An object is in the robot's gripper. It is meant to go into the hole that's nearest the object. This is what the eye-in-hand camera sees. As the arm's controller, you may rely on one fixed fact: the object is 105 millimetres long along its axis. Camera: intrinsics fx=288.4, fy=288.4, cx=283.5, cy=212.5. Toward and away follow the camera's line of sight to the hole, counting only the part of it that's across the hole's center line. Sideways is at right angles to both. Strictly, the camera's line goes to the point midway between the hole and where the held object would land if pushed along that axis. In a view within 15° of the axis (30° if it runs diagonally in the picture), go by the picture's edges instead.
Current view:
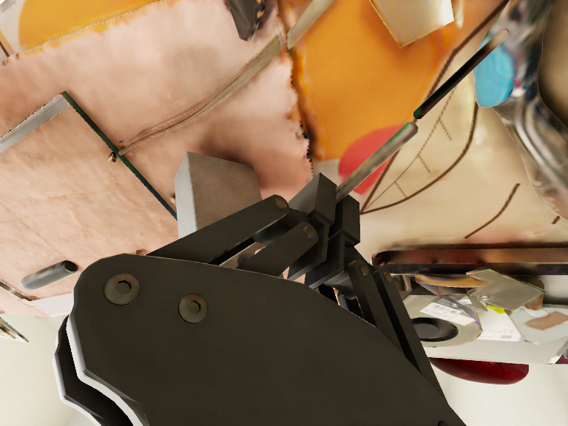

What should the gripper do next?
Swing the object's back end 7° towards the camera, pivoting on its leading end. Shift the object 3.3 mm up in the image and 2.1 mm away from the camera. Then slide it straight in.

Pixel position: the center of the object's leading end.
(262, 260)

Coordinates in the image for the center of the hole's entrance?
(248, 263)

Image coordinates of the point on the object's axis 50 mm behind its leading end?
(344, 184)

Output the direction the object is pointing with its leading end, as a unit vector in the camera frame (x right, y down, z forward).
[-0.59, 0.60, 0.54]

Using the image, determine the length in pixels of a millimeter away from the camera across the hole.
1.7

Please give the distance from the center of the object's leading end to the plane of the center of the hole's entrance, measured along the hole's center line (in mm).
11.3 mm

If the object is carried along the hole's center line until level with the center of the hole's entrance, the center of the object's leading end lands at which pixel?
(250, 271)

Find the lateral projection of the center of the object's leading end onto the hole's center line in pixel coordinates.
(259, 252)

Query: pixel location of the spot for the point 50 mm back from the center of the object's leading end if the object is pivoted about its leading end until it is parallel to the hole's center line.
(338, 189)
